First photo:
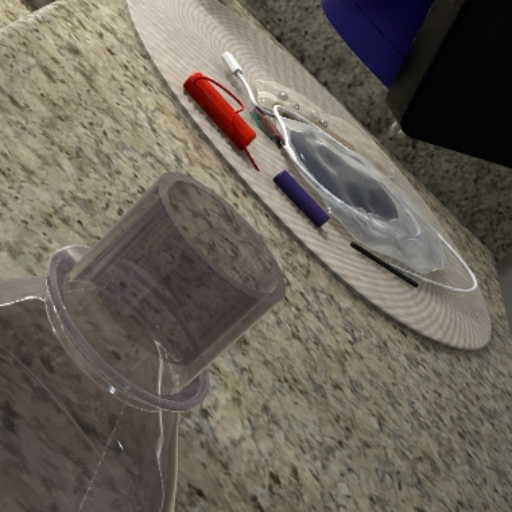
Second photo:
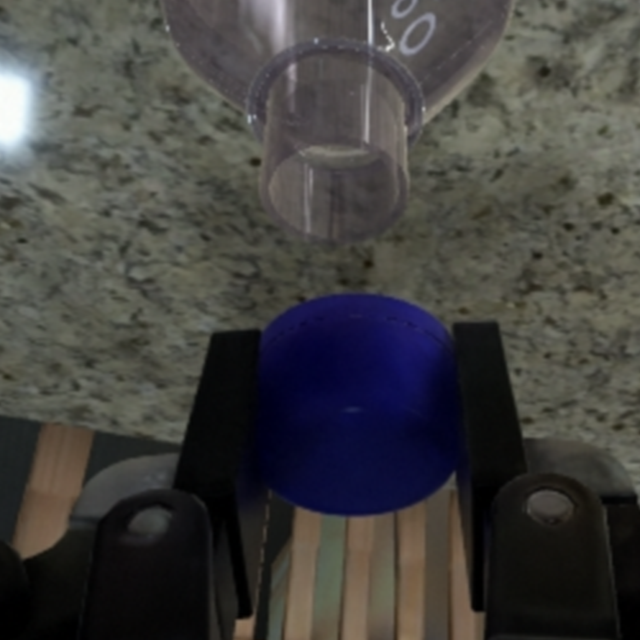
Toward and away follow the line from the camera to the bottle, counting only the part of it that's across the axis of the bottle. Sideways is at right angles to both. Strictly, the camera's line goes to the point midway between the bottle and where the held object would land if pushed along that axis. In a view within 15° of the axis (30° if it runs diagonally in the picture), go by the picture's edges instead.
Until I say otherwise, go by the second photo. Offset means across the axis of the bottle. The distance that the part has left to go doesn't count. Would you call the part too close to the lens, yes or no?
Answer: No
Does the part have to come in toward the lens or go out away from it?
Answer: in
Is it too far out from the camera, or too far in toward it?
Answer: Too far out from the camera, 3 mm.
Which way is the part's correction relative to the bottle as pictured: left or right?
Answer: Left
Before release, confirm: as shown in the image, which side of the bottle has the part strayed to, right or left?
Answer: Right
